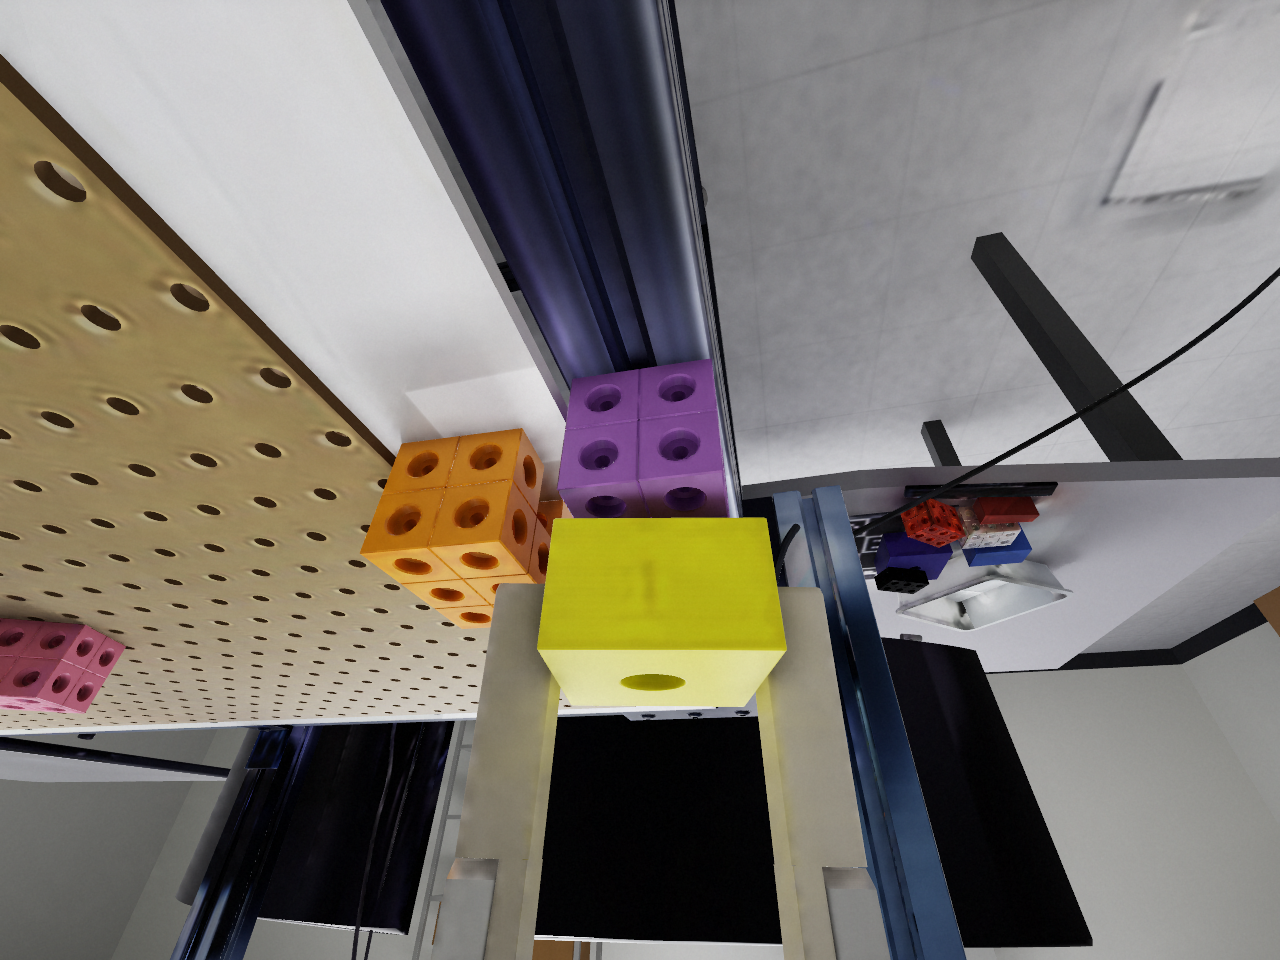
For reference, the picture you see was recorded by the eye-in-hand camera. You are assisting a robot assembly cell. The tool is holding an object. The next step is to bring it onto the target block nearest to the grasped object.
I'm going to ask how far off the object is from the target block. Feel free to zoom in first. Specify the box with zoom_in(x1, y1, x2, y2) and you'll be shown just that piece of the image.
zoom_in(490, 390, 810, 710)
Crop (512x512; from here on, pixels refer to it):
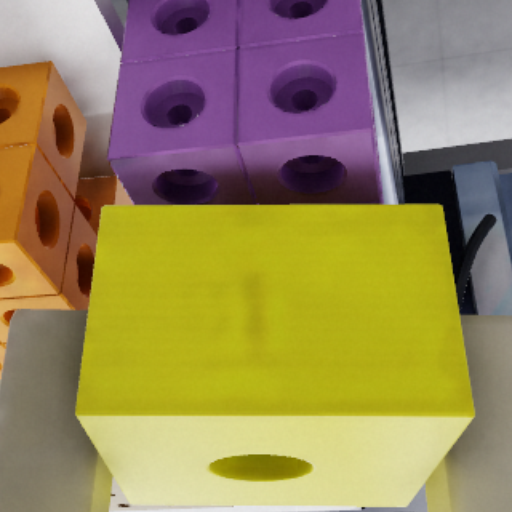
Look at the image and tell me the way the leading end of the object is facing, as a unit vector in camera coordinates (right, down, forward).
[0.01, -0.82, 0.58]
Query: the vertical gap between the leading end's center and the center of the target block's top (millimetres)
9.3 mm
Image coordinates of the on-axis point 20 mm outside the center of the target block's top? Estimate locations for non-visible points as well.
[270, 348]
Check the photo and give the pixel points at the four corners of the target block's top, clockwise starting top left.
[103, 159], [374, 128], [395, 304], [198, 318]
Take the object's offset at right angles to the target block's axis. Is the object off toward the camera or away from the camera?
toward the camera
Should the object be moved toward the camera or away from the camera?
away from the camera
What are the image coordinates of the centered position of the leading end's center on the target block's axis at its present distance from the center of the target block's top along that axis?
[270, 289]
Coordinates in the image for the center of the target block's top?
[269, 241]
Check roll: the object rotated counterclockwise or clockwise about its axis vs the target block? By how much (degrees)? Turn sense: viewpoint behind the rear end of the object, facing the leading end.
Clockwise, 11°
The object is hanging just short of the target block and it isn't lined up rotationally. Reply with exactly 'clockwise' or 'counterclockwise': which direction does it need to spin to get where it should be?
counterclockwise
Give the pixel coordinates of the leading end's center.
[269, 283]
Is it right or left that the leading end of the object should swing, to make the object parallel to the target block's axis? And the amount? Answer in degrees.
0°
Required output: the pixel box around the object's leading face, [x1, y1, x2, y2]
[100, 202, 443, 342]
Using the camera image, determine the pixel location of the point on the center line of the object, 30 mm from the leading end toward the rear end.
[271, 469]
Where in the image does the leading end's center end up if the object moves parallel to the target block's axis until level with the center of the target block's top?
[268, 235]
